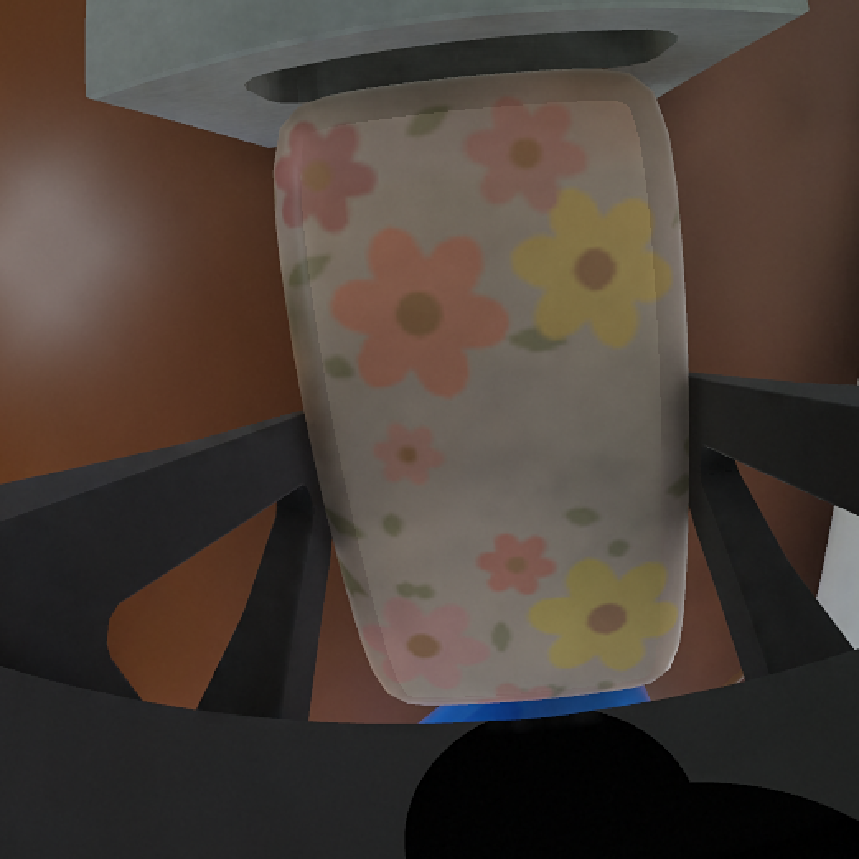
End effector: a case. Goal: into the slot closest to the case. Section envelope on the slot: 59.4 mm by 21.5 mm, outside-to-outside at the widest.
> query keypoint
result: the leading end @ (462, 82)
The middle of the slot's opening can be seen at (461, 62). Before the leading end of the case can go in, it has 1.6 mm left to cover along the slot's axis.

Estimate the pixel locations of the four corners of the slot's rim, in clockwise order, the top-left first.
(229, 81), (692, 29), (646, 66), (281, 107)
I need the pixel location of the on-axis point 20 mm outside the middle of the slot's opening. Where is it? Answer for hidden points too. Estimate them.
(477, 201)
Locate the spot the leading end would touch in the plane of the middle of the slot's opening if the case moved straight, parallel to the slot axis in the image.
(461, 72)
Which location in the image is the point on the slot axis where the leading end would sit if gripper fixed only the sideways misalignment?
(462, 73)
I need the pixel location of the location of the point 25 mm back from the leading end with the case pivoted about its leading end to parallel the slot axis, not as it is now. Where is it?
(480, 246)
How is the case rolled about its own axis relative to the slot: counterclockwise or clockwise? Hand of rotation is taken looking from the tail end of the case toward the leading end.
counterclockwise
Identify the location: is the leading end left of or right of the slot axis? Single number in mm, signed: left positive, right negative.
0.2
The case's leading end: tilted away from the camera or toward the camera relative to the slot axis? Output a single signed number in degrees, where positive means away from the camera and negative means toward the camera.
0.7
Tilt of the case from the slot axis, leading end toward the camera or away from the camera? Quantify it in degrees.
0.7° away
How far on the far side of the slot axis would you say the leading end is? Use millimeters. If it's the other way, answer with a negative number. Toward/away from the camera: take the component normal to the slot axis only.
6.0
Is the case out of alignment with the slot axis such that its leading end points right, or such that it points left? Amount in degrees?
0.6° right
